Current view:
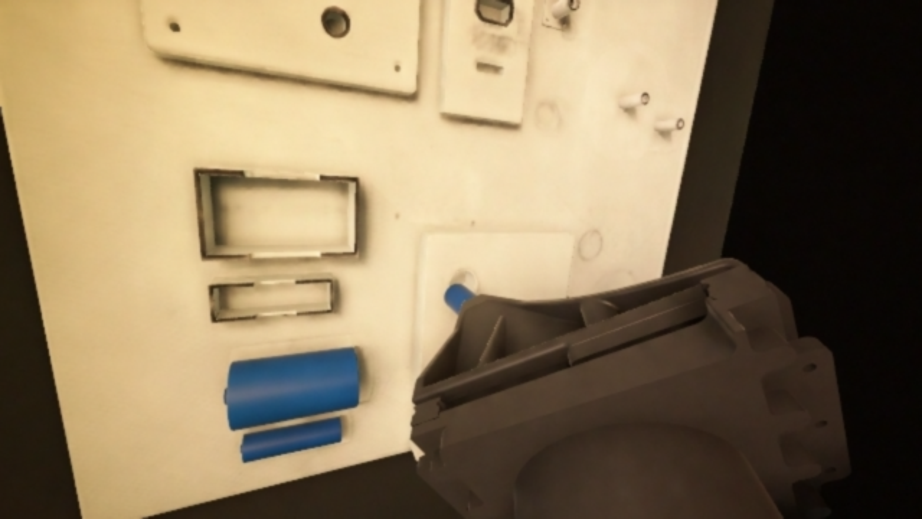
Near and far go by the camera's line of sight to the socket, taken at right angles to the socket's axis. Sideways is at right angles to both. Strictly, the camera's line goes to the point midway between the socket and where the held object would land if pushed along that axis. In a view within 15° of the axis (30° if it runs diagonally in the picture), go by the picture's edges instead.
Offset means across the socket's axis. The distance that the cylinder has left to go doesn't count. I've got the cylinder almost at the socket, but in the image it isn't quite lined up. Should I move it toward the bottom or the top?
top
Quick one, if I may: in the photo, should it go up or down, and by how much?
Up, 7.6 mm
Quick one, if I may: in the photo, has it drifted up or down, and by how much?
Down, 7.6 mm
